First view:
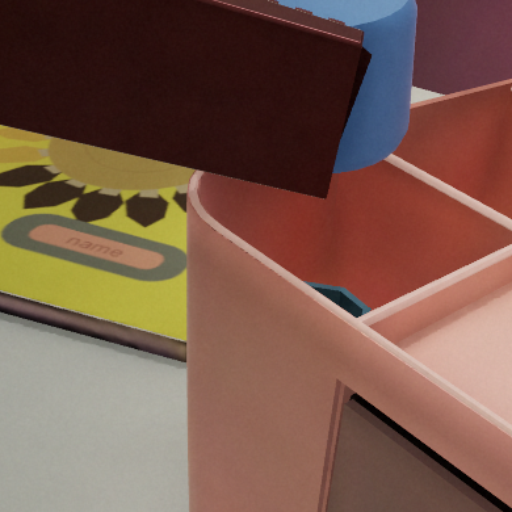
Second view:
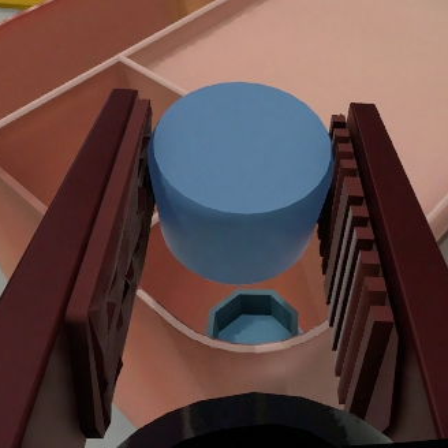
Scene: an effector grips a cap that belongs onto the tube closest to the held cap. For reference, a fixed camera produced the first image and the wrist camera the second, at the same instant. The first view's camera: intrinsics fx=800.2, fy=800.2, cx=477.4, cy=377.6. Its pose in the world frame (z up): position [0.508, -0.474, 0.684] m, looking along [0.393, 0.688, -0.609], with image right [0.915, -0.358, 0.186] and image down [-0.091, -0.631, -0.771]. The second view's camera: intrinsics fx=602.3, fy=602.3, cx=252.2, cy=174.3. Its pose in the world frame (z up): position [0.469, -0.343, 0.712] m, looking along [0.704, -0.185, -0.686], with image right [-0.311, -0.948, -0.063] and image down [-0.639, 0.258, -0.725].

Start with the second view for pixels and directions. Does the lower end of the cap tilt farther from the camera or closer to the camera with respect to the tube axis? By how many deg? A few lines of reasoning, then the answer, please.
If it were straight, the cap would be seen about 42° from end-on
It's seen about 35° from end-on
Its rear end leans 42 - 35 = 7° closer to the camera, so its lower end points farther from the camera
Answer: 7° farther

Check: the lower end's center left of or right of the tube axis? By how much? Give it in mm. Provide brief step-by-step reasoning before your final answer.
Lower end at (236, 223), tube at (252, 326)
Gap along the axis ≈ 33.3 mm
Pushed straight on, it lands at (249, 329)
Its miss has a component of 3.0 px left
Scale that way ≈ 4.73 px/mm
Offset = 3.0 / 4.73 = 0.6 mm
Answer: 0.6 mm left

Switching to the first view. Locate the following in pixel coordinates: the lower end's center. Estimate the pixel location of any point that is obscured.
(323, 131)

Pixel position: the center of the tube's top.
(314, 312)

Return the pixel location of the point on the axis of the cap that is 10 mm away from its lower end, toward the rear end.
(319, 67)

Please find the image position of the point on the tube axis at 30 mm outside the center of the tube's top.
(325, 153)

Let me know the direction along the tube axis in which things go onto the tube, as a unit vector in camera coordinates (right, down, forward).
[-0.19, 0.77, 0.61]

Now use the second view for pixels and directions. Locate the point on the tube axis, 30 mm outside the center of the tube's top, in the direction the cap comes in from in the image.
(241, 233)

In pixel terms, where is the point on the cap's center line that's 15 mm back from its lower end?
(240, 168)

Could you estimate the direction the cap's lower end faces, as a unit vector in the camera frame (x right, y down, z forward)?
[-0.06, 0.64, 0.77]

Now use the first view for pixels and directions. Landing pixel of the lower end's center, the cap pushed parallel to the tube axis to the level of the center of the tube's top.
(311, 310)
